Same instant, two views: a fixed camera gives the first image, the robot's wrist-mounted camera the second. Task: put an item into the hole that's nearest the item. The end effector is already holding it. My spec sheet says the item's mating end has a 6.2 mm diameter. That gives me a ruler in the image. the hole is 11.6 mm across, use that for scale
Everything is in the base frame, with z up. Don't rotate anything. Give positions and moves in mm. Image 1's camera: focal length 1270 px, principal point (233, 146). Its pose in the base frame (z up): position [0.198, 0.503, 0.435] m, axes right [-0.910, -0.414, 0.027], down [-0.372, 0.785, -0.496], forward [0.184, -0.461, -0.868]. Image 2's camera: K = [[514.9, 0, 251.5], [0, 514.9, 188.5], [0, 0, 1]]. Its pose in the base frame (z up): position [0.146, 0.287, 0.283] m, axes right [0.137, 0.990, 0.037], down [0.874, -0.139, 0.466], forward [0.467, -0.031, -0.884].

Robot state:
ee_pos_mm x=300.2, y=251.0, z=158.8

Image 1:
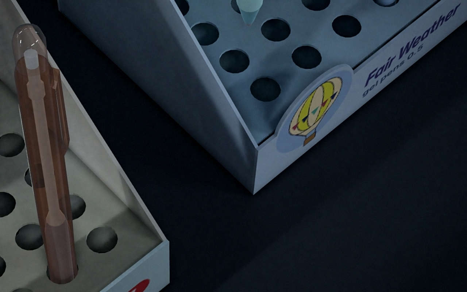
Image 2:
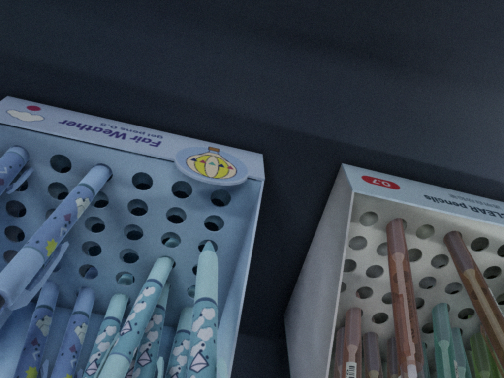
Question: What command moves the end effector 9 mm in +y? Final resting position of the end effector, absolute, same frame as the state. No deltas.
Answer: x=300.2, y=260.0, z=158.8
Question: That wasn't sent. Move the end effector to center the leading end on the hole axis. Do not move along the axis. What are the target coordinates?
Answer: x=304.5, y=252.3, z=158.8
